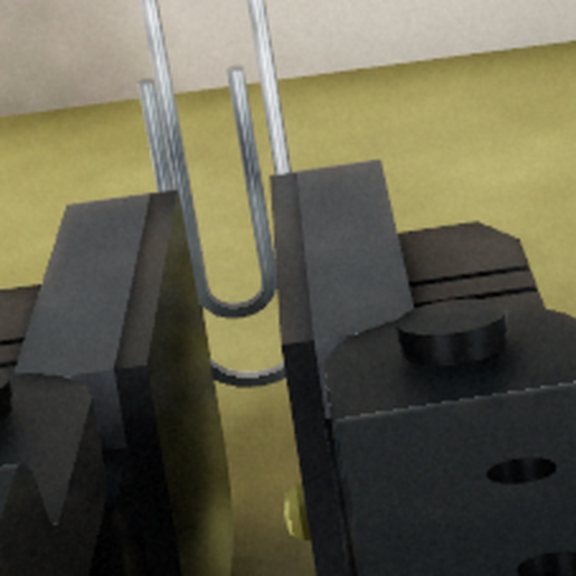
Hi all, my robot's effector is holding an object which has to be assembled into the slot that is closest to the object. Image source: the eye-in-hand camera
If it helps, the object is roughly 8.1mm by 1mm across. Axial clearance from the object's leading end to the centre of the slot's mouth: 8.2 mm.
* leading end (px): x=259, y=385
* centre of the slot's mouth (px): x=391, y=499
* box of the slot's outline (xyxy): [282, 457, 504, 543]
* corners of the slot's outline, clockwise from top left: x=282, y=485, x=493, y=457, x=504, y=514, x=286, y=543
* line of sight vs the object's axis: 58 degrees
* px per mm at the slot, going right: 16.1
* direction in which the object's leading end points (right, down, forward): [0.13, 0.85, 0.52]
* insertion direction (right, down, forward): [0.12, 0.85, 0.51]
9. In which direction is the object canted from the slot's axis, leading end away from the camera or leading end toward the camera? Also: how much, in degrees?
1 degree away
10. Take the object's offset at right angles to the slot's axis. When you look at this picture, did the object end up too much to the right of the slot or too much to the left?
left
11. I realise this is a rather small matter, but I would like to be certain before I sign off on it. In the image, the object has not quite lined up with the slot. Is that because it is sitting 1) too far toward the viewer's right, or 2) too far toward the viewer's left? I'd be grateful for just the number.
2
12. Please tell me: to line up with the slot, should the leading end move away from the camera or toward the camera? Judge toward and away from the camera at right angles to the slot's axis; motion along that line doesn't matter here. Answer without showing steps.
toward
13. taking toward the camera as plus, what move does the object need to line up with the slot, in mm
+2 mm
